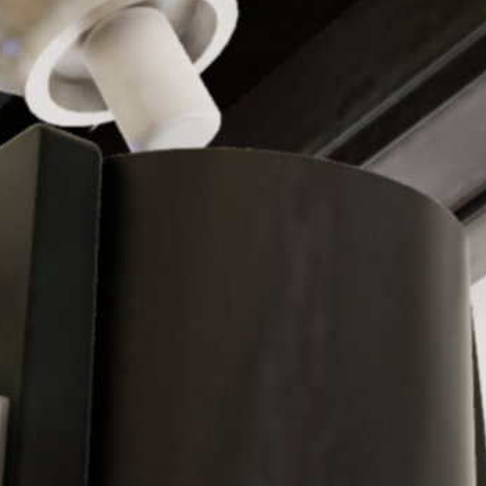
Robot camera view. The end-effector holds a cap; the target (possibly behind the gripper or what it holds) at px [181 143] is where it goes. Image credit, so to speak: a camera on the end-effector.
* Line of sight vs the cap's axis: 69°
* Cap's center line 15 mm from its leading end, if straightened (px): [303, 358]
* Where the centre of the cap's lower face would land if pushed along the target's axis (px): [179, 130]
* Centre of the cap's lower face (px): [240, 243]
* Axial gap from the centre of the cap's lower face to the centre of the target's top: 16.2 mm

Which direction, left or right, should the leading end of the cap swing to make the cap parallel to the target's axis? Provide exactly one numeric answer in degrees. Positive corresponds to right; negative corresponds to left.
-30

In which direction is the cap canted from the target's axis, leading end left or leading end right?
Right
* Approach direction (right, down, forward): [-0.45, -0.78, 0.44]

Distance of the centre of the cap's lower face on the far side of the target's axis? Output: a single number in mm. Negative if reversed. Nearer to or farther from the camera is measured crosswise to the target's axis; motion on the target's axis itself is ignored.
-3.5

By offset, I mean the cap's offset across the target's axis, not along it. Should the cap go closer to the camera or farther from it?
Farther
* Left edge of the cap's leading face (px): [31, 245]
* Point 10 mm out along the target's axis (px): [217, 210]
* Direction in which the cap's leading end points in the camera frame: [0.08, -0.88, 0.48]
